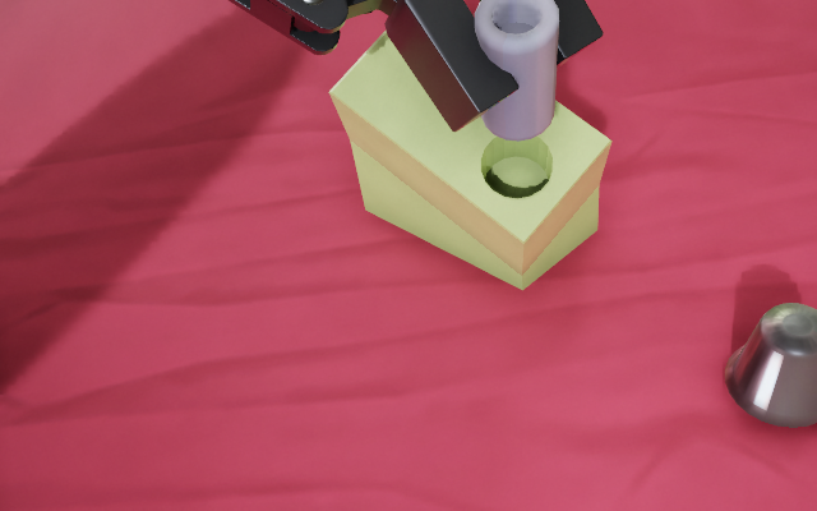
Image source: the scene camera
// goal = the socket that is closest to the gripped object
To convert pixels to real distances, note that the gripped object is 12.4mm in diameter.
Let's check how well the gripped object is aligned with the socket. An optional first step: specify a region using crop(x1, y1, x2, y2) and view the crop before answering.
crop(320, 0, 650, 330)
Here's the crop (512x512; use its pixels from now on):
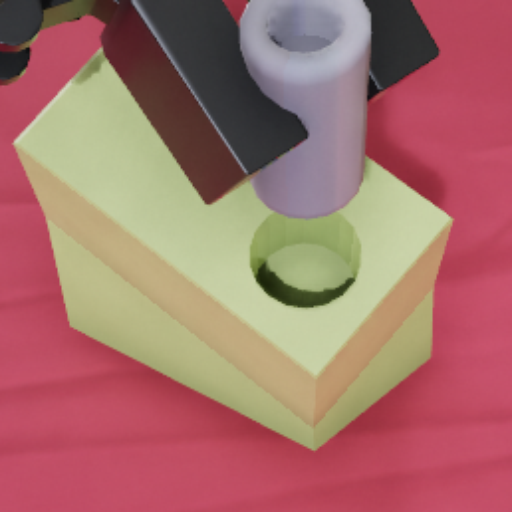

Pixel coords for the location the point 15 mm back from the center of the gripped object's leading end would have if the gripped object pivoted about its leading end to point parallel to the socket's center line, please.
[308, 112]

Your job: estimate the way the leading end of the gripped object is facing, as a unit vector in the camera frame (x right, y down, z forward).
[0.12, 0.43, 0.89]

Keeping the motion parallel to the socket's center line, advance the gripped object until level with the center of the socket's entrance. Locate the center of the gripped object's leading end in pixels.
[305, 231]

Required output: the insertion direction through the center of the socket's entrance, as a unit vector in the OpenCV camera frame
[0.11, 0.26, 0.96]

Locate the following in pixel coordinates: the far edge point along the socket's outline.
[306, 202]

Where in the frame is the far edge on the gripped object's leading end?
[308, 128]

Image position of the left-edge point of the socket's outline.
[248, 254]

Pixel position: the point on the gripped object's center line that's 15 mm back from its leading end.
[305, 88]

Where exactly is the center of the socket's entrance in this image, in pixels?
[305, 254]

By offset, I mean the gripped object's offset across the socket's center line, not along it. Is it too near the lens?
No

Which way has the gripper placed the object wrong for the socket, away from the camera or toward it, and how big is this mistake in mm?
Away from the camera, 3.0 mm.

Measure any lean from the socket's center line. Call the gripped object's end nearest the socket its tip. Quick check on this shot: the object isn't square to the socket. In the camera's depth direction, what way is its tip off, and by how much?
Toward the camera, 11°

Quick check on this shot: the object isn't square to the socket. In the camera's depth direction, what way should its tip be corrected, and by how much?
Away from the camera, 11°

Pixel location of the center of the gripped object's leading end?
[306, 175]

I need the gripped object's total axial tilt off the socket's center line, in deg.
11
